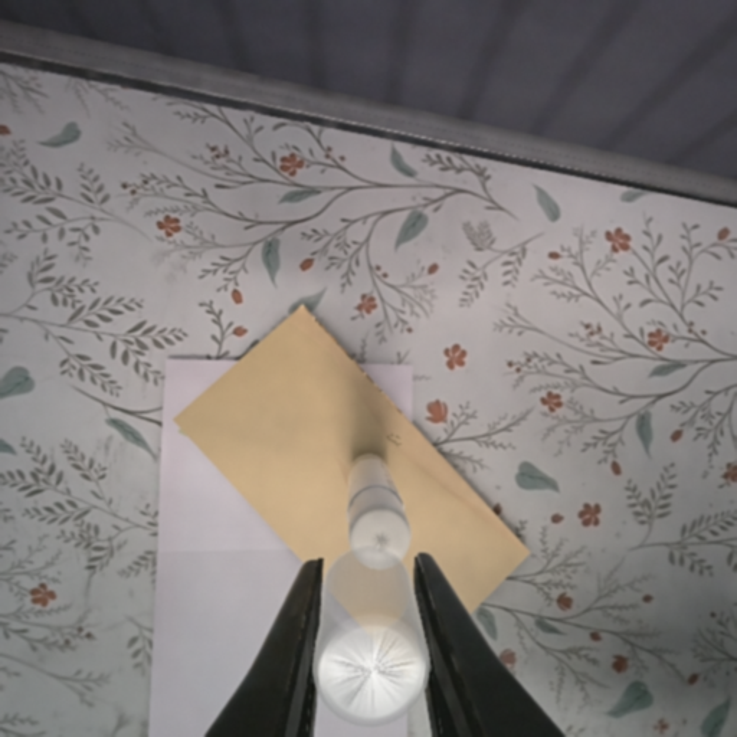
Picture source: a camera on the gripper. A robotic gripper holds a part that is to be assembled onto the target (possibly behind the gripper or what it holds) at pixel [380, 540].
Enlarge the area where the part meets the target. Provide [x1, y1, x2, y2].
[260, 440, 530, 710]
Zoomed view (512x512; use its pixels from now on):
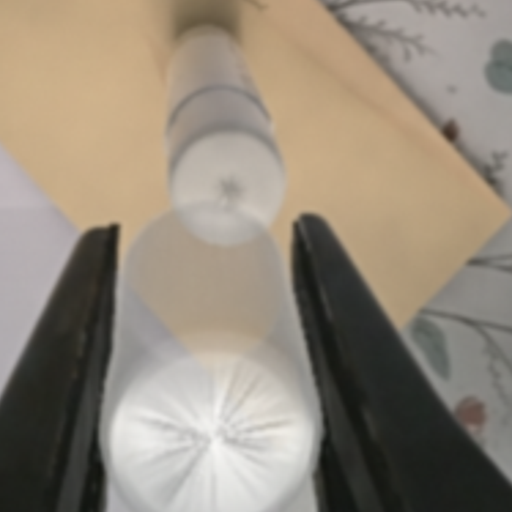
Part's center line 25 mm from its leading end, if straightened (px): (213, 423)
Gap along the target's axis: 23.8 mm
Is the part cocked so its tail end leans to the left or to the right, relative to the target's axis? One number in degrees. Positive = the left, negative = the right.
1
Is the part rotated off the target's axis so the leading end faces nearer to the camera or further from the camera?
Nearer
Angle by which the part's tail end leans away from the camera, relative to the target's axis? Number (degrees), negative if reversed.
3
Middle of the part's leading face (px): (203, 285)
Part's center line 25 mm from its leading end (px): (212, 436)
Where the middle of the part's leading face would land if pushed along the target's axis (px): (197, 207)
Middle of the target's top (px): (229, 191)
